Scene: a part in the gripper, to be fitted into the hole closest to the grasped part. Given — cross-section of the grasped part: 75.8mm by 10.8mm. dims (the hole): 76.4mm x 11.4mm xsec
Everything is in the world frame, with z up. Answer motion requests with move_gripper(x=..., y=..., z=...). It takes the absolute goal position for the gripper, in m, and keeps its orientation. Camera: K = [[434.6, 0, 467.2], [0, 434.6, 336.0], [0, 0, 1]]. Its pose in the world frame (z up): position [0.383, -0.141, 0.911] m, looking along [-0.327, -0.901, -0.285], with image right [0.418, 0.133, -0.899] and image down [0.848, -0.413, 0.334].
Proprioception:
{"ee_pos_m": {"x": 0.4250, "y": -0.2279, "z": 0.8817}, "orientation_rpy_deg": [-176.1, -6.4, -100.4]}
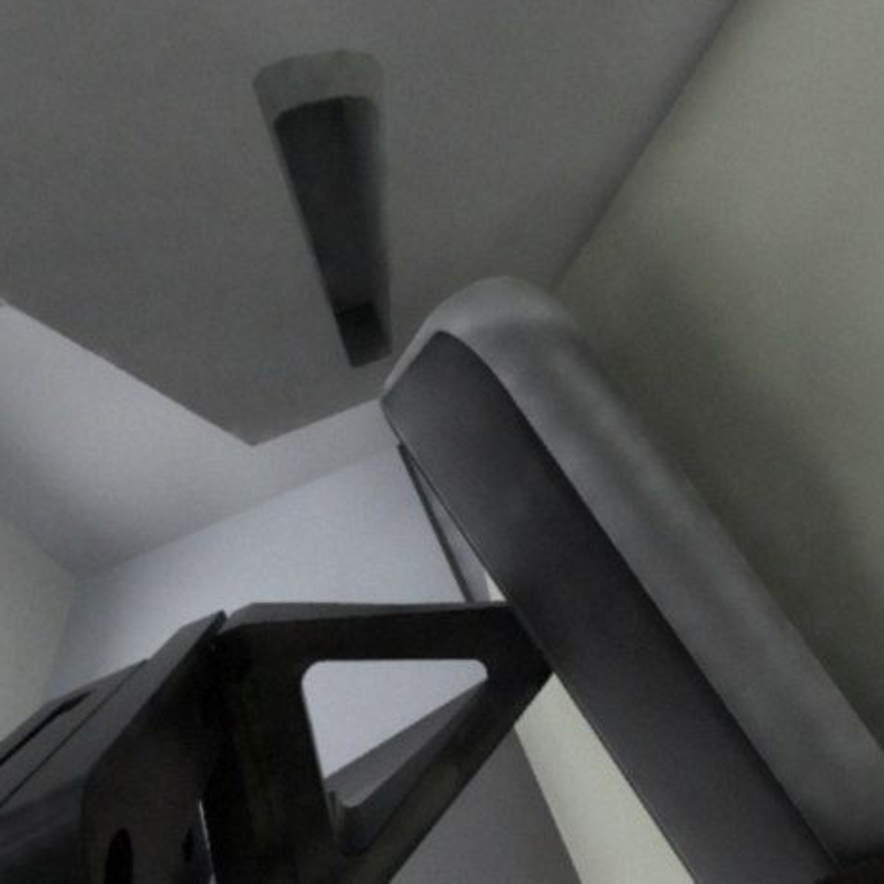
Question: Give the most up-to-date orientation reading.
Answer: [-176.1, -6.4, -100.4]
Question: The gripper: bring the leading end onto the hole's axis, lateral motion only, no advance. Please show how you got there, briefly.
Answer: Now at {"x": 0.4250, "y": -0.2279, "z": 0.8817}
Move by {"x": 0.0000, "y": 0.0009, "z": 0.0048}
x: 0.4250 + 0.0000 = 0.4250
y: -0.2279 + 0.0009 = -0.2270
z: 0.8817 + 0.0048 = 0.8865
So: move_gripper(x=0.4250, y=-0.2270, z=0.8865)
